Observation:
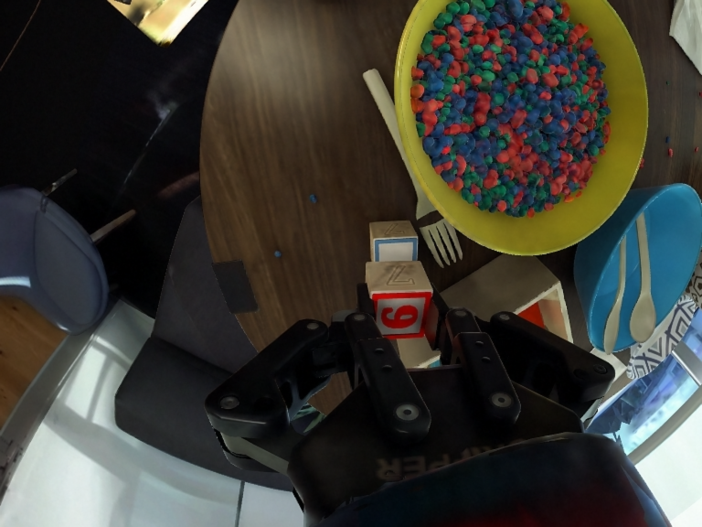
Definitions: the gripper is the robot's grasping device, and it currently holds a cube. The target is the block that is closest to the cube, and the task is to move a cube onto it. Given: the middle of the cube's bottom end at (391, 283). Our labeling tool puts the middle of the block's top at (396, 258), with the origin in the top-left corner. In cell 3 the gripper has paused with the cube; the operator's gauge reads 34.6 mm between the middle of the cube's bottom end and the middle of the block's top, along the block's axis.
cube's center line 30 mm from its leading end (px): (400, 317)
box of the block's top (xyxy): [374, 237, 417, 278]
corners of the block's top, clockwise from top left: (374, 240), (417, 237), (416, 275), (375, 278)
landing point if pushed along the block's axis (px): (383, 255)
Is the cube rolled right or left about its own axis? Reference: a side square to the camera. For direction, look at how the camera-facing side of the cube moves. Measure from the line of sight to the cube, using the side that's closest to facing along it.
right
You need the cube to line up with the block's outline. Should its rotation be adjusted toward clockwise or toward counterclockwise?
It should be adjusted toward counterclockwise.
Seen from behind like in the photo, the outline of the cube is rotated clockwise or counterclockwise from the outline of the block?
clockwise
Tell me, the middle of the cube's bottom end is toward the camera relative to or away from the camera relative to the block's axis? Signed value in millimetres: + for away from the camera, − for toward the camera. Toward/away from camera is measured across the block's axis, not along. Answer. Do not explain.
-5
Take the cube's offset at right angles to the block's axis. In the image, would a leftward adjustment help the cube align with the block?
No
